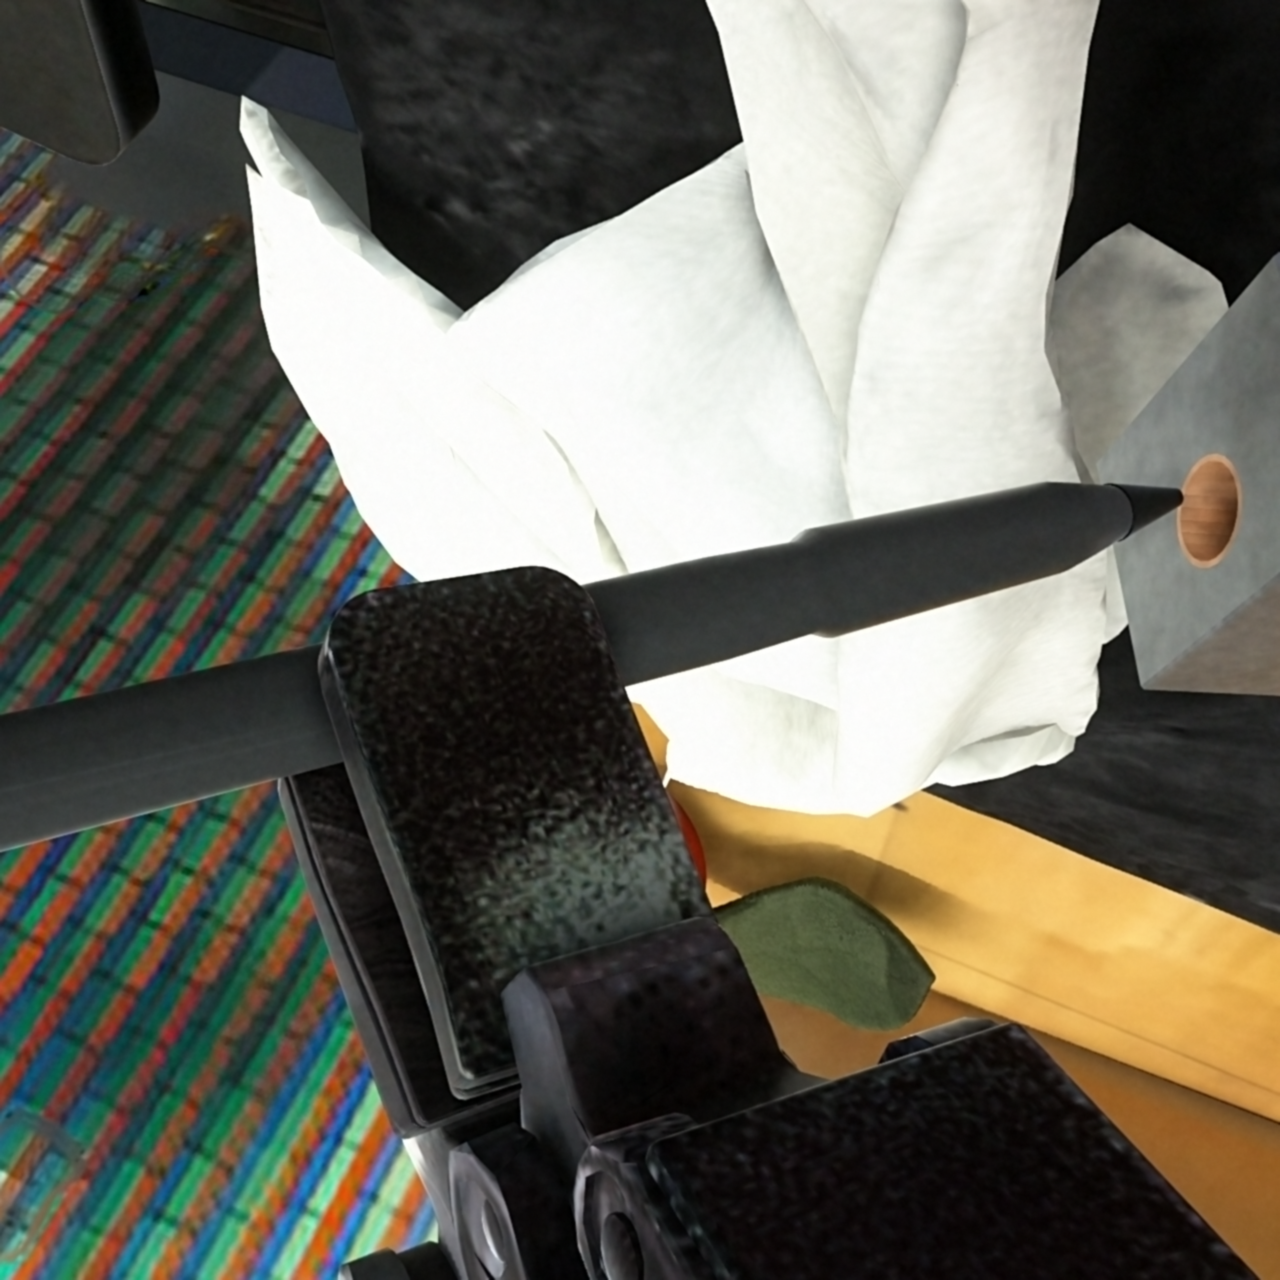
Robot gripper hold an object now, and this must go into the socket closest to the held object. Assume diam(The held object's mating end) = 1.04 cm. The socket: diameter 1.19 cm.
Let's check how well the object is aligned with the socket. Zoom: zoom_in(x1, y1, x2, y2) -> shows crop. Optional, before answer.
zoom_in(690, 120, 1280, 710)
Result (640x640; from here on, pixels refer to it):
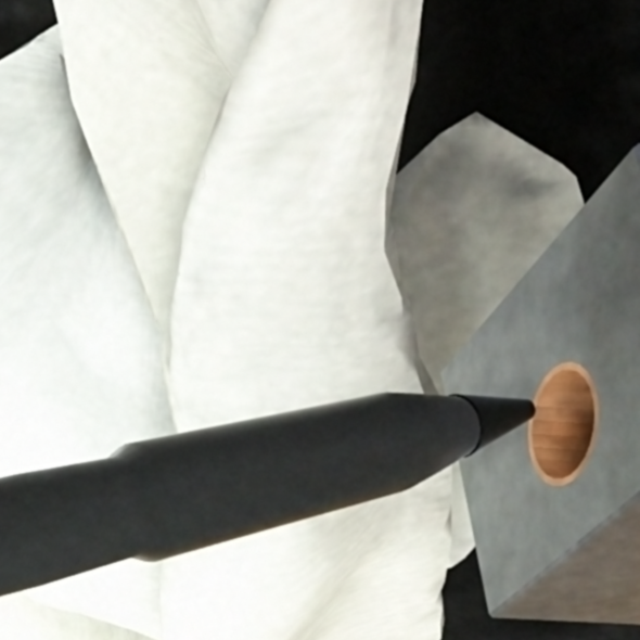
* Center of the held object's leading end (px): [527, 409]
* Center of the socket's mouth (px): [562, 424]
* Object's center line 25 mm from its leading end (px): [343, 453]
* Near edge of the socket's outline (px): [593, 426]
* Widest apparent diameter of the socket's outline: 111 px
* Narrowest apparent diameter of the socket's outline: 61 px
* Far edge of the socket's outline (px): [532, 421]
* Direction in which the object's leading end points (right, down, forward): [0.87, -0.22, 0.43]
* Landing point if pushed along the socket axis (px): [599, 414]

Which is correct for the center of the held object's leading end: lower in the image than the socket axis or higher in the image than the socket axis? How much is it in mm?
1 mm higher

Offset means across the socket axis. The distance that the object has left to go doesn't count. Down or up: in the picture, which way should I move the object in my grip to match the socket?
down

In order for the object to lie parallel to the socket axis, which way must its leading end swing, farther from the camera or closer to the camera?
Closer

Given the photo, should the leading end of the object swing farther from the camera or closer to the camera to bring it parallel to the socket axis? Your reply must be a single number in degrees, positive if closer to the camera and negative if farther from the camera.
18

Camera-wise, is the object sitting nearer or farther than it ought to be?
nearer
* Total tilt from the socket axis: 22 degrees
